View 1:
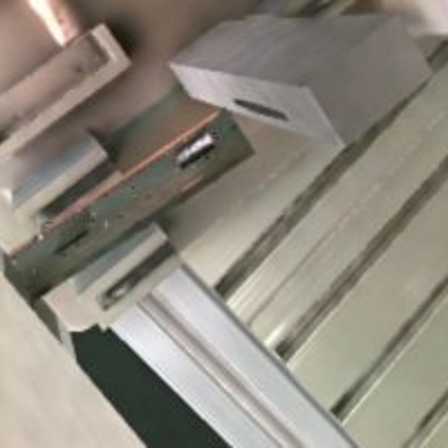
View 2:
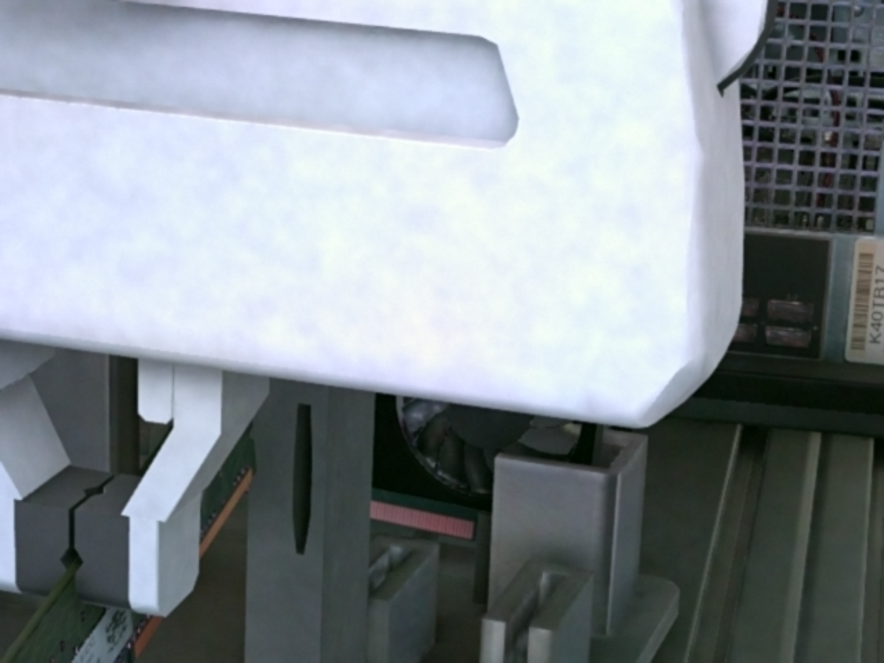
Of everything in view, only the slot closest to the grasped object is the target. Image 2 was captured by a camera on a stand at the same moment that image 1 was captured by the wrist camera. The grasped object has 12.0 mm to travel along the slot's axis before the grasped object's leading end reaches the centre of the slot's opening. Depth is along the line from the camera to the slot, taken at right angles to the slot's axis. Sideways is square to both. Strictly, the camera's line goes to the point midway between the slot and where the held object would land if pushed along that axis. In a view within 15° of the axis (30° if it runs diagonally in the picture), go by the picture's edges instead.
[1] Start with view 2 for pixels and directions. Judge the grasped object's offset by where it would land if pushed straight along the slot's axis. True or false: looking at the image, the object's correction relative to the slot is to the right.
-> True
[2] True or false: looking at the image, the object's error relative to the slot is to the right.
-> False
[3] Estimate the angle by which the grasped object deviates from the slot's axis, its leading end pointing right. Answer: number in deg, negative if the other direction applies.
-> 0
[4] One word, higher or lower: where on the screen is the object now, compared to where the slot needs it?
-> higher
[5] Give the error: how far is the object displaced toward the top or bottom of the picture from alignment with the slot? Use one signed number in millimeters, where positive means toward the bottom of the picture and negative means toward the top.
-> -18.8 mm
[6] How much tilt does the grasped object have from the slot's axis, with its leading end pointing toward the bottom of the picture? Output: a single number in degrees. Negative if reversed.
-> -14
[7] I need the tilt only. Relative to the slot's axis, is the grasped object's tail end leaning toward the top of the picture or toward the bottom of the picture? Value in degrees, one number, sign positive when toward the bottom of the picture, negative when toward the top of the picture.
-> 14
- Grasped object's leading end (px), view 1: x=238, y=126
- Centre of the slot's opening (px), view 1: x=257, y=108
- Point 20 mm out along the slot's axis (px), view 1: x=201, y=153
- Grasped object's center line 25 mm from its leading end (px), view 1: x=151, y=185
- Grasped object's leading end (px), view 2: x=248, y=404
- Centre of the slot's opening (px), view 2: x=302, y=480
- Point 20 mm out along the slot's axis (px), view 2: x=263, y=514
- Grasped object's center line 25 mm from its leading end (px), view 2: x=198, y=476
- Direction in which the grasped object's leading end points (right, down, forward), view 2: [0.29, -0.50, 0.82]
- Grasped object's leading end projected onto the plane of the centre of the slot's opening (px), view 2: x=272, y=385
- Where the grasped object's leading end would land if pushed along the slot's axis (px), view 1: x=277, y=96
